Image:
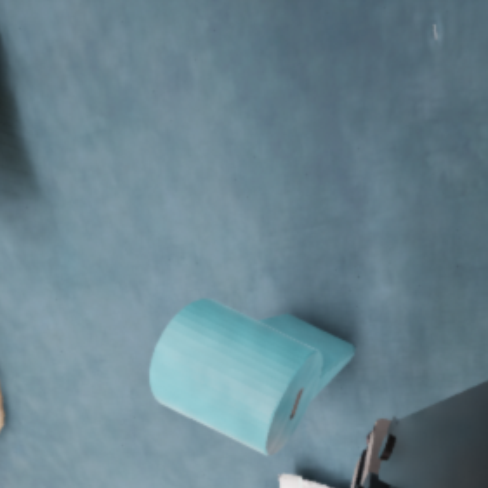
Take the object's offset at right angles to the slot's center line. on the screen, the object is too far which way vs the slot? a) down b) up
b
